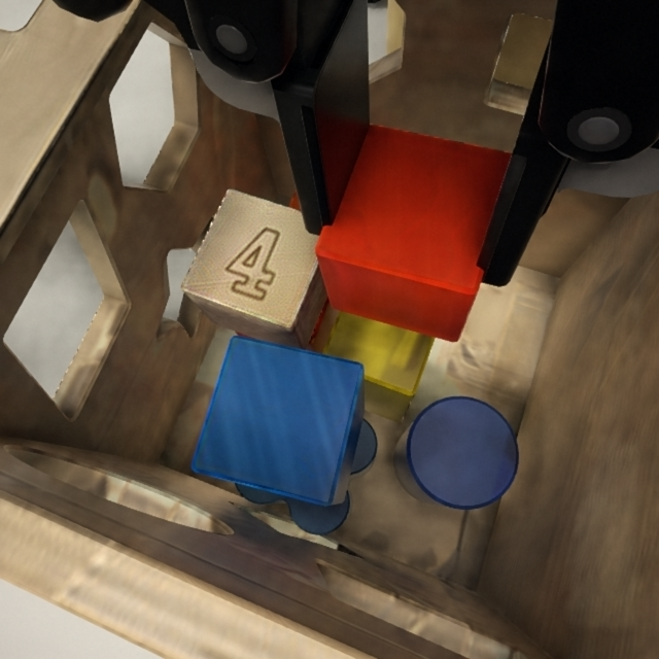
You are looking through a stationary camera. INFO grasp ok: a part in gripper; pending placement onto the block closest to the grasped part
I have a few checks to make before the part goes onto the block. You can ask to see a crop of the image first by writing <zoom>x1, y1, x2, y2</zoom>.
<zoom>260, 110, 590, 440</zoom>
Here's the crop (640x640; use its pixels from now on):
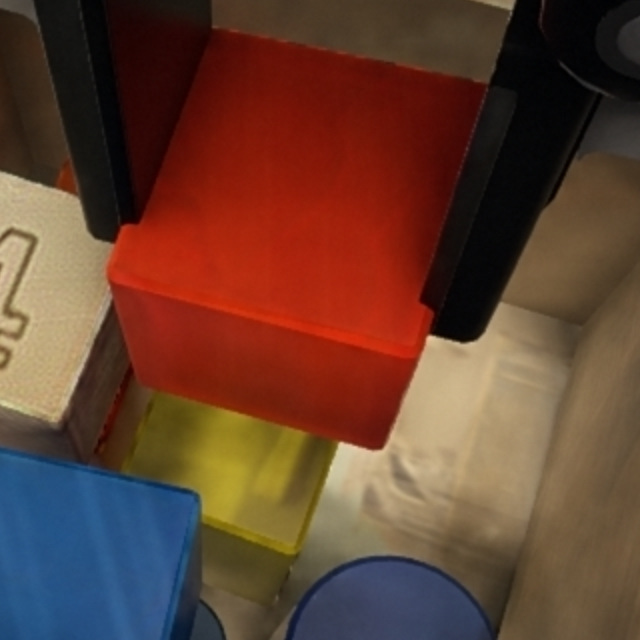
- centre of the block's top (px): (238, 432)
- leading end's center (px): (292, 307)
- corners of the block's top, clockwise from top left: (182, 316), (363, 378), (299, 557), (111, 487)
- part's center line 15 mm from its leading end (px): (296, 243)
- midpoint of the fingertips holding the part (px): (305, 202)
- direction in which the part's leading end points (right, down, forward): [0.11, 0.32, 0.94]
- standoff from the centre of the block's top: 35 mm
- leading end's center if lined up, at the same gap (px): (248, 343)
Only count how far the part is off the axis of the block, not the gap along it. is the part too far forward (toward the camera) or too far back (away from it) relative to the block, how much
too far back, 5 mm
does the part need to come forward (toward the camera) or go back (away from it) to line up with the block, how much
forward, 5 mm
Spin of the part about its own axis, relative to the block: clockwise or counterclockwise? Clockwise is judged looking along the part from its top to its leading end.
counterclockwise
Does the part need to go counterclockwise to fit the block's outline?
No
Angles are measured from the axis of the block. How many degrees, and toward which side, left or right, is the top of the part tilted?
3 degrees, left
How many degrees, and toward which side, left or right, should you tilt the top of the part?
3 degrees, right
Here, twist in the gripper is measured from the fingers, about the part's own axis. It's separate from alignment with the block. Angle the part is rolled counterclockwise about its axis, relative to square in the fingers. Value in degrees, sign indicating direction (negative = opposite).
1
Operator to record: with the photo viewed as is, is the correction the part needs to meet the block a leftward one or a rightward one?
Leftward
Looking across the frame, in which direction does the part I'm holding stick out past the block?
To the right.
